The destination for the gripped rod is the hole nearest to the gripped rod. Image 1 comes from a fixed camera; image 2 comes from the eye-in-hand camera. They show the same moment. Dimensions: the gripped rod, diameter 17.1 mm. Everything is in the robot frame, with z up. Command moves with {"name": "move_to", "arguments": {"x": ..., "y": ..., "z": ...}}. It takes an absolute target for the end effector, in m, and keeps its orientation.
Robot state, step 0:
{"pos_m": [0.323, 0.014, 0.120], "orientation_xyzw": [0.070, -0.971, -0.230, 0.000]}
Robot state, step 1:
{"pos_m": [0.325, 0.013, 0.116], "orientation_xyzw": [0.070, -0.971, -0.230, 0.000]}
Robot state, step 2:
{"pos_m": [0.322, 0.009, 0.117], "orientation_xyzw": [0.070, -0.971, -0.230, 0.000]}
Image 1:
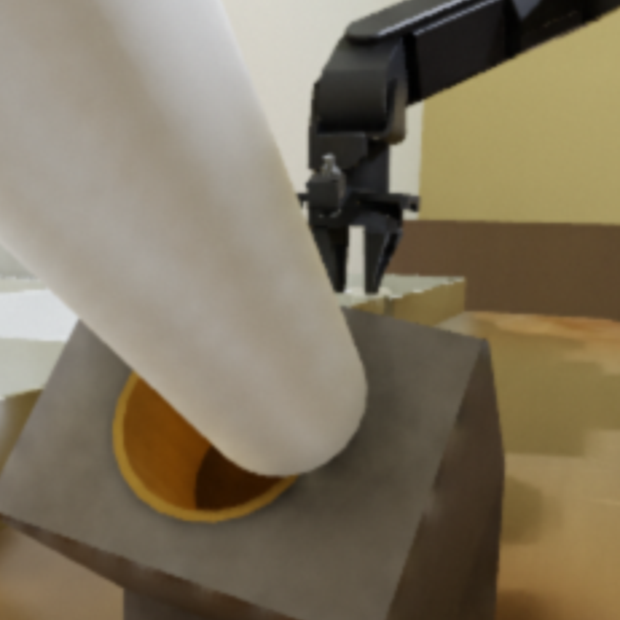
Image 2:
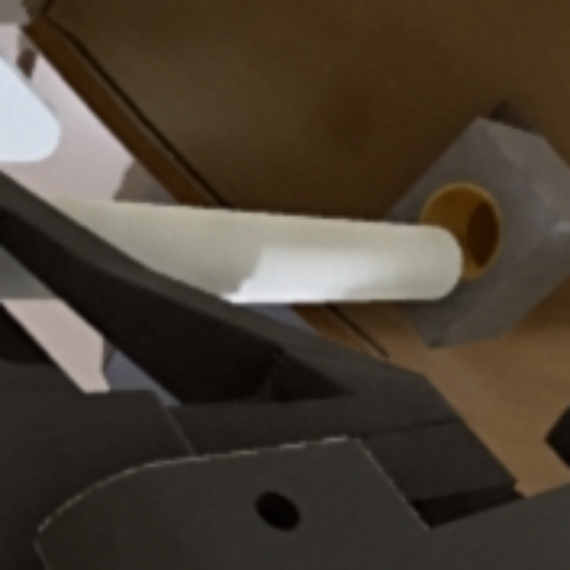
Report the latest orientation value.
[0.070, -0.971, -0.230, 0.000]
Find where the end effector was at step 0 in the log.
[0.323, 0.014, 0.120]
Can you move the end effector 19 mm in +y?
{"name": "move_to", "arguments": {"x": 0.322, "y": 0.028, "z": 0.117}}
